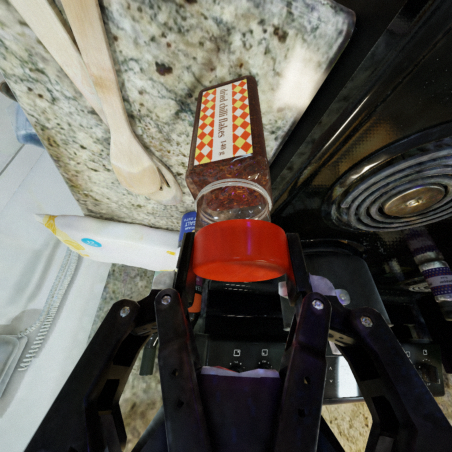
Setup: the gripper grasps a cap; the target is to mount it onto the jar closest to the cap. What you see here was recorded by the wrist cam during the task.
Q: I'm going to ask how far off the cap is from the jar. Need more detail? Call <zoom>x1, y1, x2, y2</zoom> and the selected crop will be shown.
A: <zoom>170, 120, 340, 290</zoom>
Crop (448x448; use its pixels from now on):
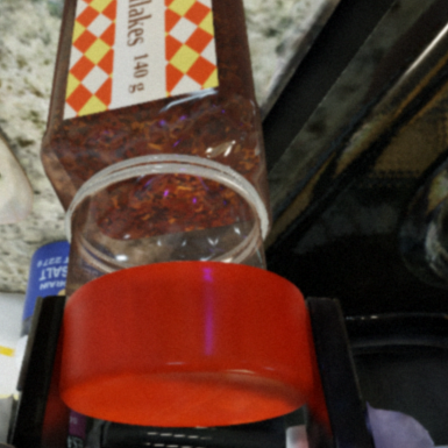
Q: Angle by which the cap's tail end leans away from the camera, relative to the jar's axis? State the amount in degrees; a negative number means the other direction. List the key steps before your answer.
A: If it were straight, the cap would be seen about 63° from end-on
It's seen about 67° from end-on
Its tail end leans 67 - 63 = 4° away from the camera, so its leading end points toward the camera
Answer: +4
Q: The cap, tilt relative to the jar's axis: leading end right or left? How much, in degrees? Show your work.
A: Leading end at [182, 313]
20 mm back along its center line: [184, 396]
If it were straight, that would be at [185, 394]
The difference has a component of 0.7 px left
At about 4.5 px/mm, that's 0.7 / 4.5 = 0.2 mm
Its tail end leans asin(0.2 / 20) = 1° that way, so its leading end points right
Answer: Right, 1°
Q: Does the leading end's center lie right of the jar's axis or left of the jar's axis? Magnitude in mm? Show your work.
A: Leading end at [182, 313], jar at [166, 302]
Gap along the axis ≈ 4.4 mm
Pushed straight on, it lands at [182, 297]
Its miss has a component of 16.1 px right
Scale that way ≈ 4.04 px/mm
Offset = 16.1 / 4.04 = 4.0 mm
Answer: Right, 4.0 mm
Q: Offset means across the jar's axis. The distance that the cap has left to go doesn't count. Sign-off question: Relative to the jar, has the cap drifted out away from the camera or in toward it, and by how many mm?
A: In toward the camera, 2.5 mm
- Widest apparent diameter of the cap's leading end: 238 px
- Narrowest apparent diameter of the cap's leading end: 93 px
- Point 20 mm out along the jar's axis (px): [167, 379]
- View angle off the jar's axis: 62°
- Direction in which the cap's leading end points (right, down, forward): [0.01, -0.90, 0.44]
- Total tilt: 4°
